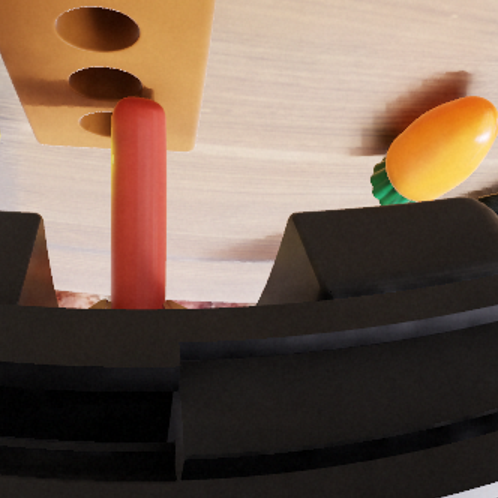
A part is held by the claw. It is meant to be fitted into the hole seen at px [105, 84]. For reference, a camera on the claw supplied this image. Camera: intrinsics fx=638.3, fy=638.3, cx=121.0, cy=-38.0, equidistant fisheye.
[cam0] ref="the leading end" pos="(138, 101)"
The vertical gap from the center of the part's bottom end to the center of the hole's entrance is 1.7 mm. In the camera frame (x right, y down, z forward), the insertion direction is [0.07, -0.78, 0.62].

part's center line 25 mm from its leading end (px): (131, 186)
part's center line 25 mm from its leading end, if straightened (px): (133, 186)
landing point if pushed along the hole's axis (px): (139, 95)
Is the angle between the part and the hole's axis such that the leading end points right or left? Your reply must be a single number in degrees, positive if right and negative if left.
1
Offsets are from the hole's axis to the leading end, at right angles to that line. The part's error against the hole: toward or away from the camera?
Away
